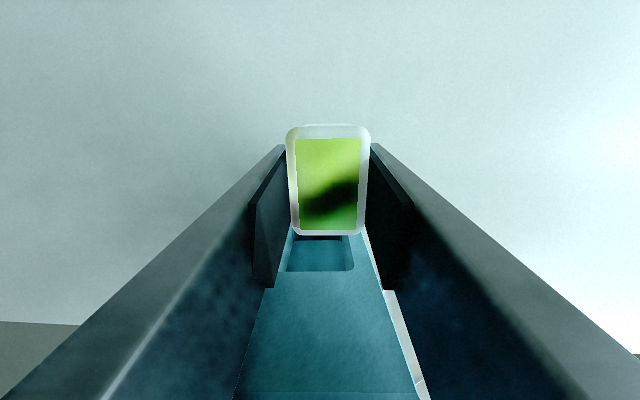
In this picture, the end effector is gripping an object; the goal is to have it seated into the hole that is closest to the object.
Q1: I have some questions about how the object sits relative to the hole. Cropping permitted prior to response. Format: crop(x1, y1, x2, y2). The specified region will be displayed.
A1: crop(200, 90, 480, 370)
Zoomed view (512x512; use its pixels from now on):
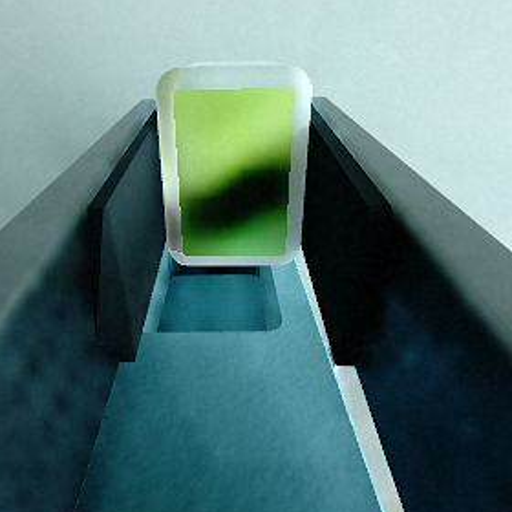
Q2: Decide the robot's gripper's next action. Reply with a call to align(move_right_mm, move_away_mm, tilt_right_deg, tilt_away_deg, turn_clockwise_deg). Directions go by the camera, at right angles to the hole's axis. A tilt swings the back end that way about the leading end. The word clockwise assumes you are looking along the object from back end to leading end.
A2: align(-7.4, -5.8, 0, 1, -1)
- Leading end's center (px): (232, 217)
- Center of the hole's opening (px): (209, 257)
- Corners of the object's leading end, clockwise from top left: (195, 185), (269, 185), (294, 269), (173, 269)
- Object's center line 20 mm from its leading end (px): (232, 152)
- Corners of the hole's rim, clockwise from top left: (166, 216), (259, 214), (285, 331), (120, 332)
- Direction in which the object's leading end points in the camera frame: [0.02, 0.93, 0.37]
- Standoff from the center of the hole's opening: 10.3 mm
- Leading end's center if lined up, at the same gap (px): (207, 225)
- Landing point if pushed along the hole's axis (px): (233, 247)
